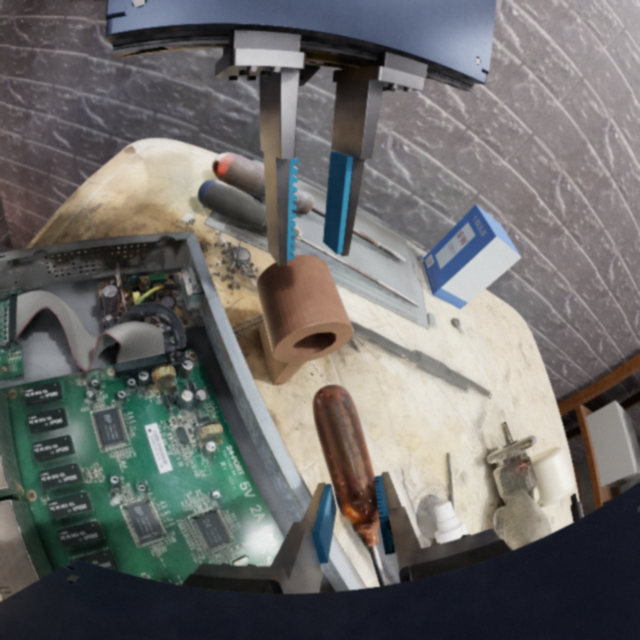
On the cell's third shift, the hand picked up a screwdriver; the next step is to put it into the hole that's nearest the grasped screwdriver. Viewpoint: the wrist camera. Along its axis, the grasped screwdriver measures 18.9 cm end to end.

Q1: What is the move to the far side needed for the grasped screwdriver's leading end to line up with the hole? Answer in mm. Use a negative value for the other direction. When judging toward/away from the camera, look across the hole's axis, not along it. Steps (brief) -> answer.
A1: Leading end at (327, 388), hole at (314, 344)
Gap along the axis ≈ 27.2 mm
Pushed straight in, it lands at (314, 348)
Its miss has a component of 3.4 px to the far side
Scale that way ≈ 0.65 px/mm
Offset = 3.4 / 0.65 = 5.2 mm
So: -5.2
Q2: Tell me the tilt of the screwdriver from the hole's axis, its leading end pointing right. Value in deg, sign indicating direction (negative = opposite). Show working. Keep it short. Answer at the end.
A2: Leading end at (327, 388)
50 mm back along its center line: (350, 470)
If it were straight, that would be at (355, 470)
The difference has a component of 4.4 px left
At about 1.9 px/mm, that's 4.4 / 1.9 = 2.3 mm
Its rear end leans asin(2.3 / 50) = 3° that way, so its leading end points right
So: 3
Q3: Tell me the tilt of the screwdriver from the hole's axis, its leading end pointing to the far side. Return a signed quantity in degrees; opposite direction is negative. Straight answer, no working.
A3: 12
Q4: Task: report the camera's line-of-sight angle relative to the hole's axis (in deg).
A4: 66 degrees
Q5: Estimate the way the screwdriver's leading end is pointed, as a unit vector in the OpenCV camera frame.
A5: [-0.22, -0.74, 0.64]
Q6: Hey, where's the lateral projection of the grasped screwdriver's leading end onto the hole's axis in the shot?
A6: (327, 386)
